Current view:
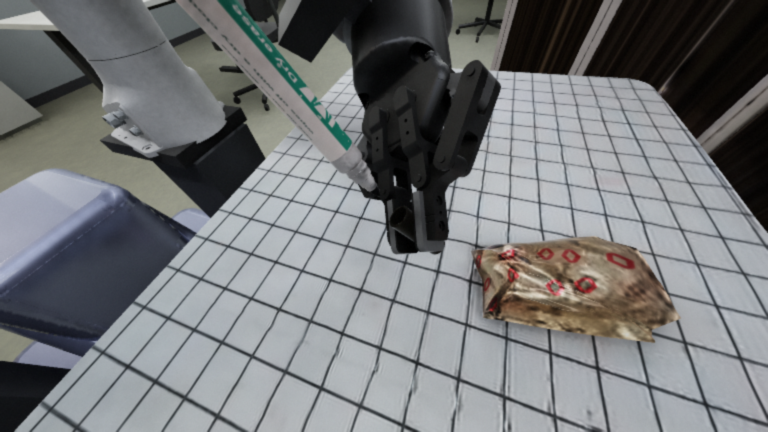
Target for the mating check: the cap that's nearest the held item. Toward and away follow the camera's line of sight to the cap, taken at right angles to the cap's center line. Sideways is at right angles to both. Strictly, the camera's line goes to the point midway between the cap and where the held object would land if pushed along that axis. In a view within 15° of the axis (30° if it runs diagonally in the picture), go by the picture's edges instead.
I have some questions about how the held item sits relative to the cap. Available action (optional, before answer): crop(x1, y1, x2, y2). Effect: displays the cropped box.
crop(310, 150, 410, 250)
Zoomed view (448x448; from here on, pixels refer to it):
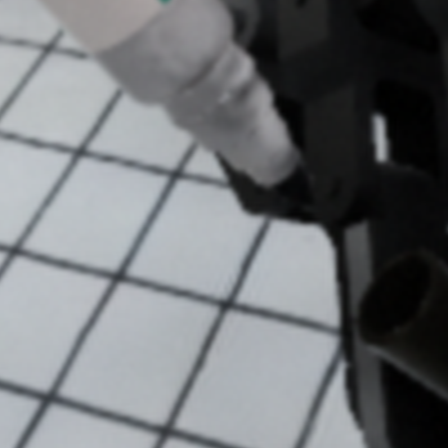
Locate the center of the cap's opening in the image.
[395, 295]
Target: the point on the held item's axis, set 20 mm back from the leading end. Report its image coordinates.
[222, 103]
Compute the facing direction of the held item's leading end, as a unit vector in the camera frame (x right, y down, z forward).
[0.55, 0.58, 0.61]
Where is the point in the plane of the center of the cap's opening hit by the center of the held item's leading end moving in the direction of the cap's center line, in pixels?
[400, 275]
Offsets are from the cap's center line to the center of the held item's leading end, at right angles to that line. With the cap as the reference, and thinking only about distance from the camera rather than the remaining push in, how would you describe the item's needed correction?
Closer to the camera
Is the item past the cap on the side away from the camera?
Yes
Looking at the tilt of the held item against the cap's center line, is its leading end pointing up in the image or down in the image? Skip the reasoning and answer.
down
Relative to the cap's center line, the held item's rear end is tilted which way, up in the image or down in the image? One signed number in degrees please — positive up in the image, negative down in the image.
8.5
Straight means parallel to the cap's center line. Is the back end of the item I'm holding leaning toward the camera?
Yes.
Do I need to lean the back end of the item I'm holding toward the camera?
No.
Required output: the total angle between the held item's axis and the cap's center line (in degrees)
10.4
